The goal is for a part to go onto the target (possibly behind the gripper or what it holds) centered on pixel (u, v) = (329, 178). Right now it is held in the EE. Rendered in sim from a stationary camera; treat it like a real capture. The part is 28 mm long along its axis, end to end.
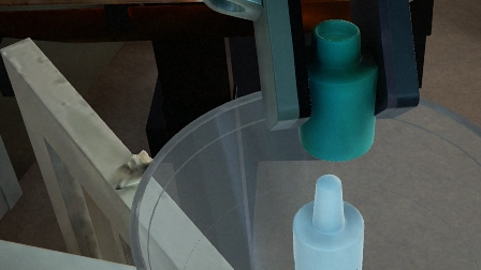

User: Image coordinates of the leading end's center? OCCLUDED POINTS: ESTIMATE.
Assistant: (336, 139)

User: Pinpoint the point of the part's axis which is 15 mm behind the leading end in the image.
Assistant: (336, 82)

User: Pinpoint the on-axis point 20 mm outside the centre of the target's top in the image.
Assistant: (330, 112)

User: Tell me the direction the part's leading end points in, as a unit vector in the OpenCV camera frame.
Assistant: [0.02, 0.79, 0.61]

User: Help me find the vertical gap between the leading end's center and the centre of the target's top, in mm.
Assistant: 11.7

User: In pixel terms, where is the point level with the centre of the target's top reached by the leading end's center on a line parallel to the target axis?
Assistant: (335, 176)

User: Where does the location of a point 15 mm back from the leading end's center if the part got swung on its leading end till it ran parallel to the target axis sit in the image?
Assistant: (337, 86)

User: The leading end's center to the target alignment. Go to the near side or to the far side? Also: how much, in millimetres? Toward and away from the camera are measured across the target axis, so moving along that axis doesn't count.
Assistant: 0.7 mm to the near side

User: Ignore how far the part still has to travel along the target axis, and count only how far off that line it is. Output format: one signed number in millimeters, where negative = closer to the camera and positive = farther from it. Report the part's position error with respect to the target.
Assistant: 0.7

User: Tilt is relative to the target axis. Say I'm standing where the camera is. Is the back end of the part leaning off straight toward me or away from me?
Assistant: Away

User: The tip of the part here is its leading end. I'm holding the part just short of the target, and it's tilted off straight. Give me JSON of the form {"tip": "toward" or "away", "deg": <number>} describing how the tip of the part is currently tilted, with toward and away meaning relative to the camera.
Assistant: {"tip": "toward", "deg": 5}

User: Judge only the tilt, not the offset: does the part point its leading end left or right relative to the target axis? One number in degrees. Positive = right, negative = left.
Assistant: 1

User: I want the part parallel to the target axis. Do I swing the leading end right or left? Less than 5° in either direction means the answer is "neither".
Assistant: neither
